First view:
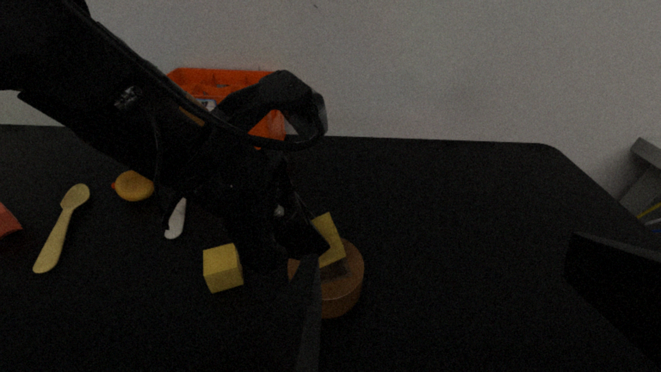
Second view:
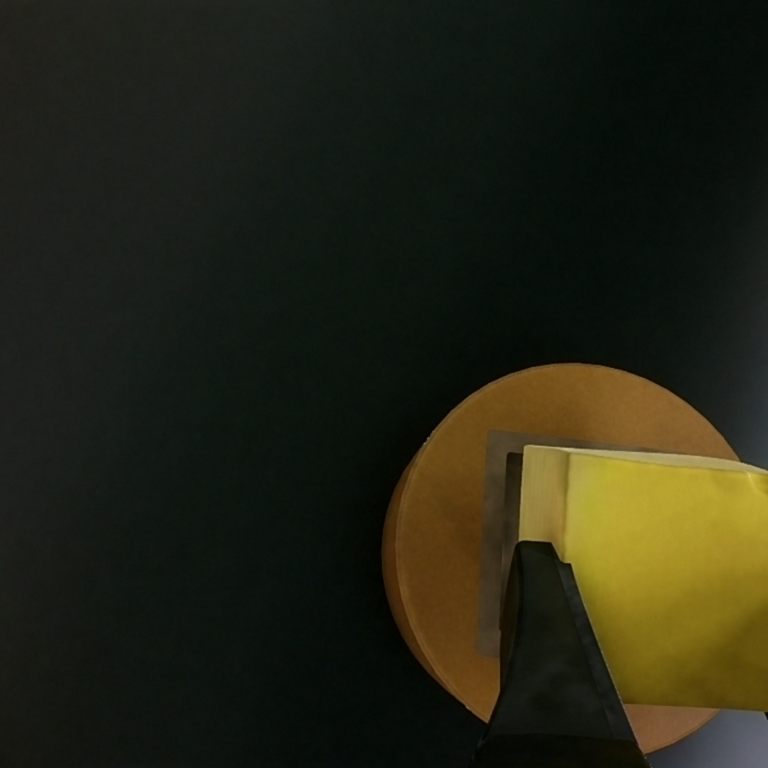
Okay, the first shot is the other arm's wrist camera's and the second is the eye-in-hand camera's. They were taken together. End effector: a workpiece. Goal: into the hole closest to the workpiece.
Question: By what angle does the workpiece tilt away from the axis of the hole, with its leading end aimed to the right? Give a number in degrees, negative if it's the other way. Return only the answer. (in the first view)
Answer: 14
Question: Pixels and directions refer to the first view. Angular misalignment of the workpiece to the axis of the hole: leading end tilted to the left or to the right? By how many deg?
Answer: 14° right
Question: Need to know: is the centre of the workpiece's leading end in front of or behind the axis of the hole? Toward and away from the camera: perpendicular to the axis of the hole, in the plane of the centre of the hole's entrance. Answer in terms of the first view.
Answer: Behind
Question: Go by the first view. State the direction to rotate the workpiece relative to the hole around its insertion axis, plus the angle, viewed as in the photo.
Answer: clockwise, 2°
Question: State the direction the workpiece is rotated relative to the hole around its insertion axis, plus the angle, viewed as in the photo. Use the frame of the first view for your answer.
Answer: counterclockwise, 2°
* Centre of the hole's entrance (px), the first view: (325, 263)
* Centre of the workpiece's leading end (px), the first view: (325, 251)
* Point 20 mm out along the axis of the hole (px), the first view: (326, 251)
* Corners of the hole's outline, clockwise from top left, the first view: (304, 254), (337, 246), (348, 273), (313, 283)
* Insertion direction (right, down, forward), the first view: [-0.02, 0.78, 0.62]
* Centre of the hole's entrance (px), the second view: (588, 548)
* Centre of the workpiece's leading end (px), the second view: (609, 542)
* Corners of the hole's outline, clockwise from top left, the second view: (505, 452), (671, 467), (675, 649), (498, 635)
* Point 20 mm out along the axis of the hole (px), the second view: (626, 544)
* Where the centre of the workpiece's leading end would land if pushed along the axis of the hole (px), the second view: (578, 546)
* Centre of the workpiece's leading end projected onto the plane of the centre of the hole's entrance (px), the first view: (325, 261)
